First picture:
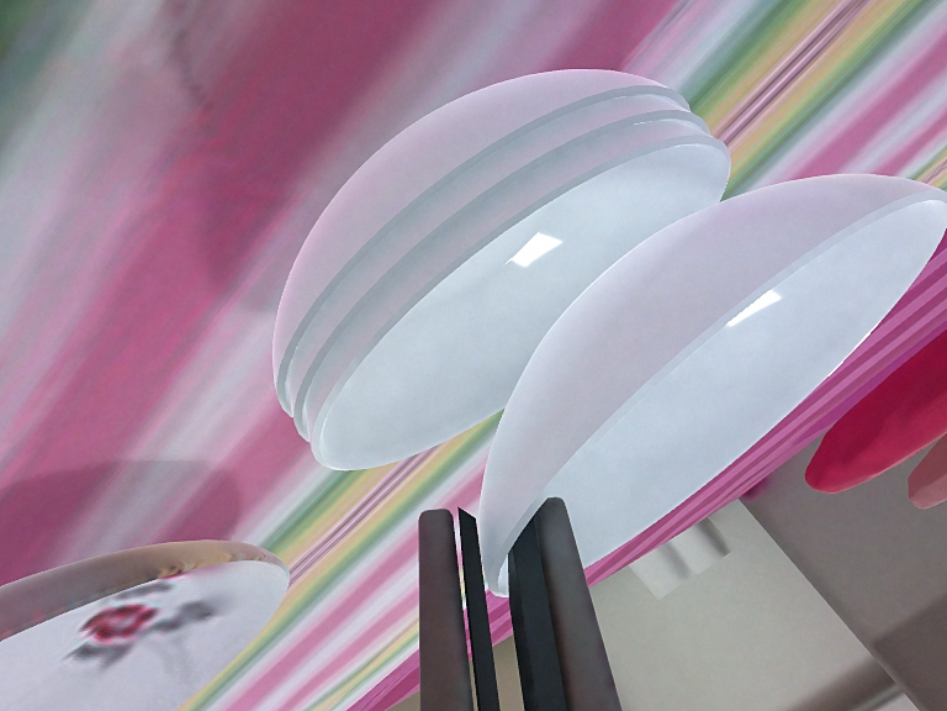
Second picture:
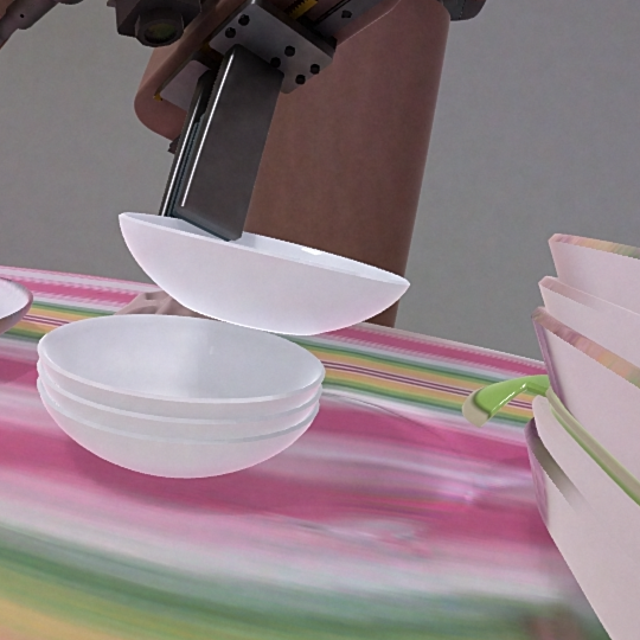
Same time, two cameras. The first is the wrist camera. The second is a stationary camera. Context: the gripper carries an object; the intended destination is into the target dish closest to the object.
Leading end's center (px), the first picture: [630, 312]
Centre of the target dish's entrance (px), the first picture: [529, 320]
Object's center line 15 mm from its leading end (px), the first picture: [701, 390]
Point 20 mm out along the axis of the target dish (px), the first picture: [606, 421]
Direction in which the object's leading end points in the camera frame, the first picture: [-0.59, -0.72, 0.36]
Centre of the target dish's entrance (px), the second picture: [182, 348]
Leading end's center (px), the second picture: [248, 313]
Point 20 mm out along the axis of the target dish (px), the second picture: [190, 275]
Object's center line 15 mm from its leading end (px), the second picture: [262, 259]
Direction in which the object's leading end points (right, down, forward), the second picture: [-0.25, 0.91, 0.32]
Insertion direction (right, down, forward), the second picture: [-0.16, 0.92, 0.36]
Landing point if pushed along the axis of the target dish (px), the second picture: [243, 354]
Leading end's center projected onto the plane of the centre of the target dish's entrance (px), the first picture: [581, 251]

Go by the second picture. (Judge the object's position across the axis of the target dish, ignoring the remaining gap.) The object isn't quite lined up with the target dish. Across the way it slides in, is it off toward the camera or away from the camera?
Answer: away

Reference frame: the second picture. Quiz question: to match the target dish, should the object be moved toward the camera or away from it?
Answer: Toward it

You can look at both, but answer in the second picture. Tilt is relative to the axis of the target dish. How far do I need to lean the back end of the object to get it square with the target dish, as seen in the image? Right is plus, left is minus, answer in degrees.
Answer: -5.4°

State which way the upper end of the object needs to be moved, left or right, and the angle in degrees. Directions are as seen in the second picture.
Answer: Left, 5.4 degrees

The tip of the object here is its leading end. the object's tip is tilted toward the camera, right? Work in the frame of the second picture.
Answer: yes

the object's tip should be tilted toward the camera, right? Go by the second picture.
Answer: no

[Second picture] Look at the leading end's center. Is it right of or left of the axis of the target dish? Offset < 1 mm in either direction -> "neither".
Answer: Right

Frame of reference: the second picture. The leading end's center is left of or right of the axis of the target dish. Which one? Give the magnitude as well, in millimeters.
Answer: Right, 17 mm

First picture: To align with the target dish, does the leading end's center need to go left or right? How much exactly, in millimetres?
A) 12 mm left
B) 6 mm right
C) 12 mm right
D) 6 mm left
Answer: A

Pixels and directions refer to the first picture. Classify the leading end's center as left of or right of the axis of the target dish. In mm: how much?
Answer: Right, 12 mm
